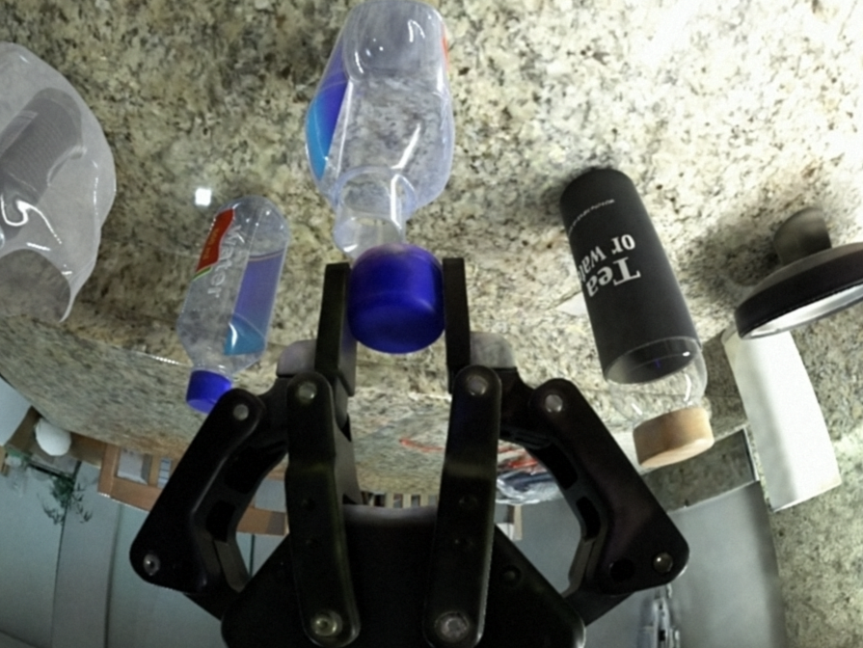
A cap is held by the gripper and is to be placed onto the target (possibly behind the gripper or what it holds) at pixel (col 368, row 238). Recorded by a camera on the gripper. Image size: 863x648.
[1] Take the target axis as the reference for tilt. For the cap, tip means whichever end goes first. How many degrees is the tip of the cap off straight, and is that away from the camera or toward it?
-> 6°, away from the camera

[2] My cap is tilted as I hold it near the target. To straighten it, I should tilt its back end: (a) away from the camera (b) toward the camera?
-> a

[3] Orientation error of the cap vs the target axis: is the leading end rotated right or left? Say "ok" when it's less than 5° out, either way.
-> ok

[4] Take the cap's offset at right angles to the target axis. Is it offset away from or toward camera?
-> Away

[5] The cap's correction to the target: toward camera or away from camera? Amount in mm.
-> Toward camera, 1.8 mm.

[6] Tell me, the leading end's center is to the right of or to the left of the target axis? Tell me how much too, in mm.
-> right, 10.4 mm
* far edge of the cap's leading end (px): (394, 307)
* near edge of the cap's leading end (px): (400, 242)
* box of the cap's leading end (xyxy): [350, 242, 444, 307]
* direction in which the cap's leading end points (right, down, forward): [-0.03, -0.70, 0.71]
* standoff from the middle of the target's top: 14.6 mm
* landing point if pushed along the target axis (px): (398, 244)
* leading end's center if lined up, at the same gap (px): (365, 271)
